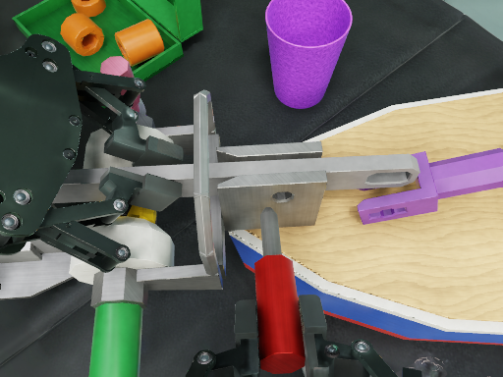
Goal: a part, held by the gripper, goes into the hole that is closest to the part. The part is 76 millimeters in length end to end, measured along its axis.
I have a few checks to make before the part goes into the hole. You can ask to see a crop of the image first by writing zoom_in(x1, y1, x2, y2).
zoom_in(220, 170, 330, 280)
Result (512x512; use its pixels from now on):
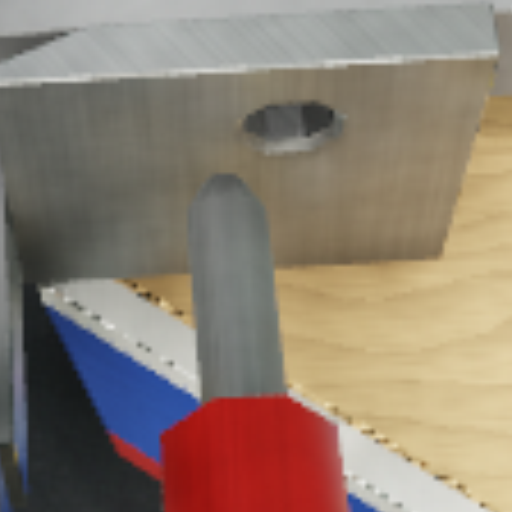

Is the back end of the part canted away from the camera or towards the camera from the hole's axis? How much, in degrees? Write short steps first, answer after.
If it were straight, the part would be seen about 65° from end-on
It's seen about 46° from end-on
Its back end leans 65 - 46 = 19° towards the camera, so its leading end points away from the camera
=> 19° towards

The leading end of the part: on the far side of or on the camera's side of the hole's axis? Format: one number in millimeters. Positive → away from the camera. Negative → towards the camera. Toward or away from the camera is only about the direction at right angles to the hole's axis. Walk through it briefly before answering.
Leading end at x=223, y=185, hole at x=290, y=127
Gap along the axis ≈ 4.8 mm
Pushed straight in, it lands at x=219, y=144
Its miss has a component of 11.1 px away from the camera
Scale that way ≈ 4.22 px/mm
Offset = 11.1 / 4.22 = 2.6 mm
=> 2.6

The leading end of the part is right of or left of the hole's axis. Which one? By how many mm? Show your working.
Leading end at x=223, y=185, hole at x=290, y=127
Gap along the axis ≈ 4.8 mm
Pushed straight in, it lands at x=219, y=144
Its miss has a component of 71.3 px left
Scale that way ≈ 9.7 px/mm
Offset = 71.3 / 9.7 = 7.4 mm
=> 7.4 mm left

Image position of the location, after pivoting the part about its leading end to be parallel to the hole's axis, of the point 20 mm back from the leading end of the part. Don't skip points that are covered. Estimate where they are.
x=237, y=370
